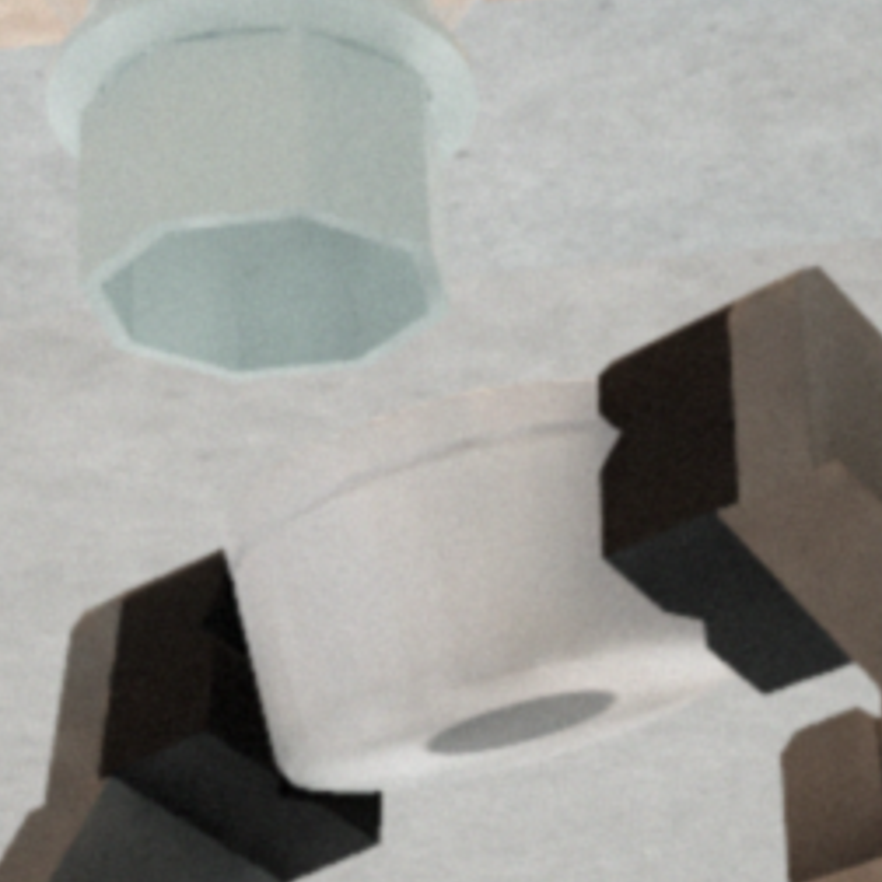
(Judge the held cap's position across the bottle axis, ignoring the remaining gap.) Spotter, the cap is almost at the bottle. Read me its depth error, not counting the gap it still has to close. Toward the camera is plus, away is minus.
+3.6 mm
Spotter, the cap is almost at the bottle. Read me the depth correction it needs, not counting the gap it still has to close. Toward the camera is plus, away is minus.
-3.6 mm
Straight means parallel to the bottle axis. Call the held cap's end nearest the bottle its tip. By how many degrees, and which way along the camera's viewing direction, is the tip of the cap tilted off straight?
5° toward the camera
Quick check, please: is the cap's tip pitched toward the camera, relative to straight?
Yes
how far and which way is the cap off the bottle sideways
12.1 mm right
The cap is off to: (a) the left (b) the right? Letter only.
b
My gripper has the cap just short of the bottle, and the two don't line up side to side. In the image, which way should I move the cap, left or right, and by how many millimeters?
Left, 12.1 mm
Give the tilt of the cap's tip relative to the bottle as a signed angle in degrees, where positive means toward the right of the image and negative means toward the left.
-12°
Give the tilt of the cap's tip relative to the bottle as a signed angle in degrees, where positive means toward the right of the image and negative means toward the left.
-12°
